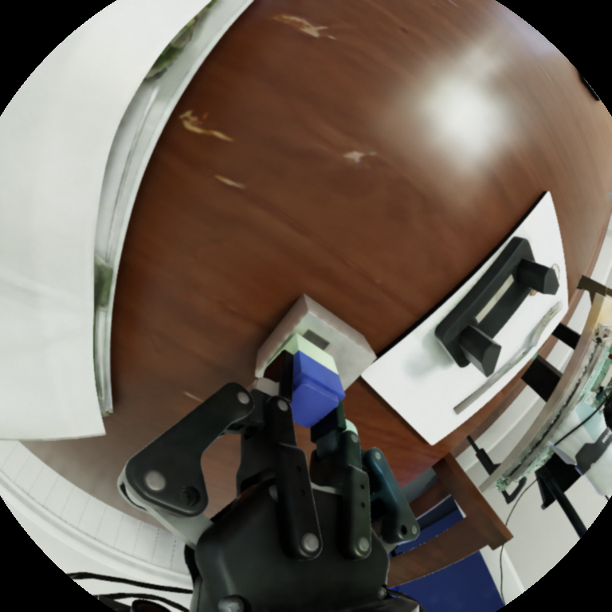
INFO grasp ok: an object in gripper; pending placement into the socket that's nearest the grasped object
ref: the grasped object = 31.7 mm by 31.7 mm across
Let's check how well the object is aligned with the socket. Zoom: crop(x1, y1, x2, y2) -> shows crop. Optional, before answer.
crop(210, 260, 390, 440)
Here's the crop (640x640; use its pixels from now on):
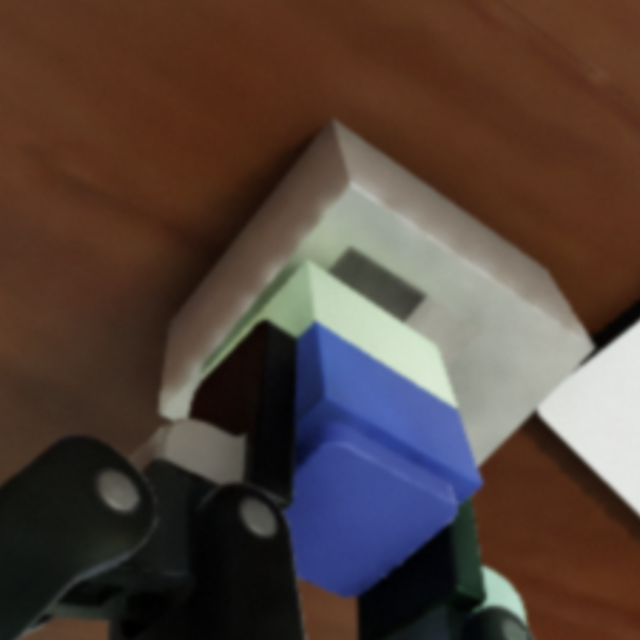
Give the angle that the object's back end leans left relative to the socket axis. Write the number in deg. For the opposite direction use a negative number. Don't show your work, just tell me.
0
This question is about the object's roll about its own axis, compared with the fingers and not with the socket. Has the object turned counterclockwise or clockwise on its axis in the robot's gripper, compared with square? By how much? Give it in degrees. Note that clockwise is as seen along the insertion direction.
0 degrees
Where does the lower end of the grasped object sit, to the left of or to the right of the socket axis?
Left
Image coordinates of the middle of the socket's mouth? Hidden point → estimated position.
[364, 350]
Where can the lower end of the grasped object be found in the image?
[320, 360]
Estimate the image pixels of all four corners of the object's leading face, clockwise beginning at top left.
[307, 258], [437, 345], [331, 448], [202, 374]
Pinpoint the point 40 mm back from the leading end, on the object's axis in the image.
[340, 510]
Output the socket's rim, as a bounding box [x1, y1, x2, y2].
[244, 245, 482, 441]
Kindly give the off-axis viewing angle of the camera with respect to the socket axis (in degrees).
34 degrees
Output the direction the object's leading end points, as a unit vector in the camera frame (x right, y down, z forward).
[-0.10, -0.39, 0.92]
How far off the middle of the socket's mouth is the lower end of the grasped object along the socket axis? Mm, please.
2 mm
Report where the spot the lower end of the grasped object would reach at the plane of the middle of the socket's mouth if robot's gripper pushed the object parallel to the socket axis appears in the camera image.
[319, 355]
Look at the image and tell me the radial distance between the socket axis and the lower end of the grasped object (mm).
9 mm
